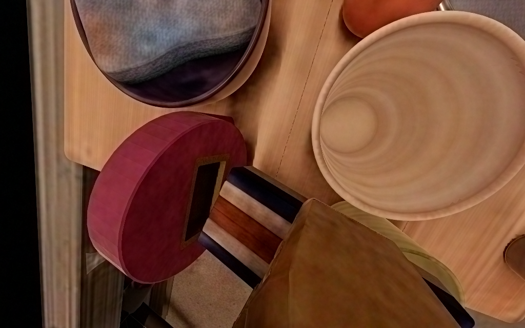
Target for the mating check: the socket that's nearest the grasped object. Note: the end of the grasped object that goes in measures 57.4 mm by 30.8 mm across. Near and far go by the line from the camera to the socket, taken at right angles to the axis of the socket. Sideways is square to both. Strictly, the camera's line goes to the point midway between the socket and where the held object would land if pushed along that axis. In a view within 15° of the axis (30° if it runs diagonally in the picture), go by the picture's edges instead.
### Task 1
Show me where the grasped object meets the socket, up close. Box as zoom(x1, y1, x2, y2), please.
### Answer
zoom(120, 80, 310, 270)
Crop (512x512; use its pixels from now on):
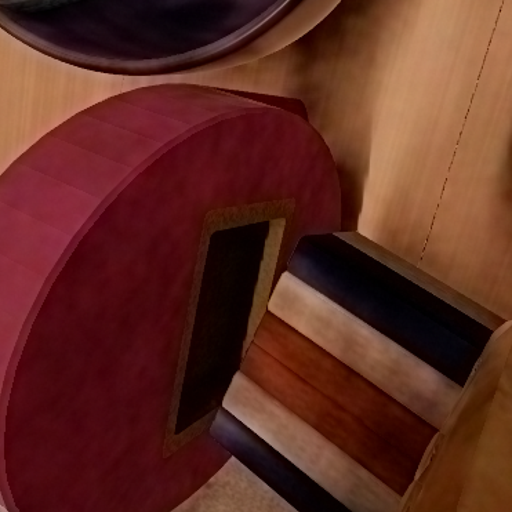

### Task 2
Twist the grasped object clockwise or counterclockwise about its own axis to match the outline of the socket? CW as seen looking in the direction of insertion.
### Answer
counterclockwise

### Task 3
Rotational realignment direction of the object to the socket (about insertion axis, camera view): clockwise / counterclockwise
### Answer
counterclockwise

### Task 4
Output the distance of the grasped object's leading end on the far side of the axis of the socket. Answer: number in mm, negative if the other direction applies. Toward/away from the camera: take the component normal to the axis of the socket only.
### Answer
-6

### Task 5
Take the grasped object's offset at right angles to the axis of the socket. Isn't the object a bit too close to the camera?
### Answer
Yes

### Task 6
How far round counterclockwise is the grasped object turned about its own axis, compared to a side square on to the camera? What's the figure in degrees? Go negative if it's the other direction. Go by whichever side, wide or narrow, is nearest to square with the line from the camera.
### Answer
29

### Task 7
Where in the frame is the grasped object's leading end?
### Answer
[284, 325]

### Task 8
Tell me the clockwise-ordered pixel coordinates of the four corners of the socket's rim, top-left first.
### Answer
[210, 232], [286, 216], [249, 385], [173, 437]

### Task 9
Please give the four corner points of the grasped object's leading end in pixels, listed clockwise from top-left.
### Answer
[298, 233], [355, 229], [274, 393], [203, 435]

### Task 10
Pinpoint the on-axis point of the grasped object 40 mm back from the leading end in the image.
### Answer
[411, 416]

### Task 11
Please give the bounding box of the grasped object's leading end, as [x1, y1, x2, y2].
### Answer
[203, 229, 355, 435]

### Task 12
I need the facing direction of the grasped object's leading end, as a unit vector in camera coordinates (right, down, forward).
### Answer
[-0.82, -0.48, 0.31]

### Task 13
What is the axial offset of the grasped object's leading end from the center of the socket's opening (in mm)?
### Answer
18 mm

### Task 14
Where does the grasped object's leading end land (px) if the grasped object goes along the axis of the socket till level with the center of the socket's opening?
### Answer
[231, 300]

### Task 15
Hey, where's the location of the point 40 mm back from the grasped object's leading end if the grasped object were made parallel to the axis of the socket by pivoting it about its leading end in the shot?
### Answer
[422, 391]
